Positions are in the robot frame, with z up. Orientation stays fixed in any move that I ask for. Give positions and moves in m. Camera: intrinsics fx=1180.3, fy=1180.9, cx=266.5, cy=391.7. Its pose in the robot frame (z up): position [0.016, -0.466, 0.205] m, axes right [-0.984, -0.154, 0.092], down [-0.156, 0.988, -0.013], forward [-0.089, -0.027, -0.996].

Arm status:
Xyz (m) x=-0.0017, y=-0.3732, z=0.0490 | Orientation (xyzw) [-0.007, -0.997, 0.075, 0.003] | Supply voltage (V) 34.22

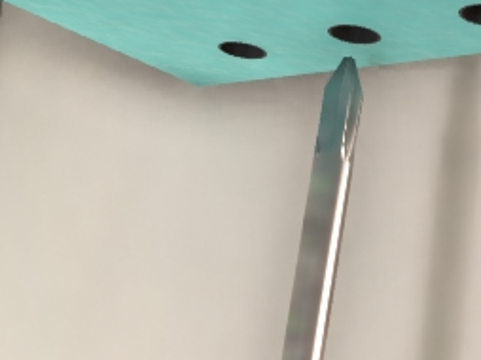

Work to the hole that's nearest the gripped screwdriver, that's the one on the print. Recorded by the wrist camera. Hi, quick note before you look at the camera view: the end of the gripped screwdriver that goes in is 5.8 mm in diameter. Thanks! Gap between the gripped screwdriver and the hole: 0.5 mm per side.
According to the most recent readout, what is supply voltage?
34.22 V
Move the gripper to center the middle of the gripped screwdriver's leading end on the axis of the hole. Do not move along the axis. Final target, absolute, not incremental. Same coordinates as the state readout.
x=-0.0016, y=-0.3732, z=0.0509
